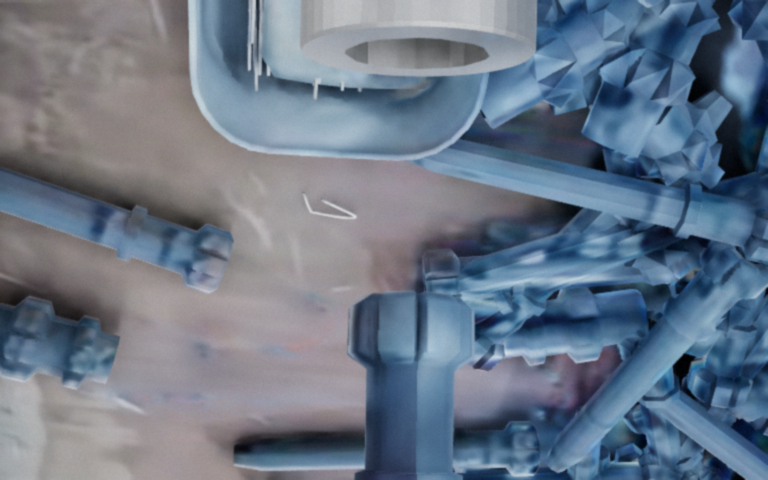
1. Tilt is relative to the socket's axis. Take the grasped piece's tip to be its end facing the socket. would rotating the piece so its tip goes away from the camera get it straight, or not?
no

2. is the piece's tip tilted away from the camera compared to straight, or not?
yes

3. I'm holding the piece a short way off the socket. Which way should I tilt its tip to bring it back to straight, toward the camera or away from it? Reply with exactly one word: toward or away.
toward
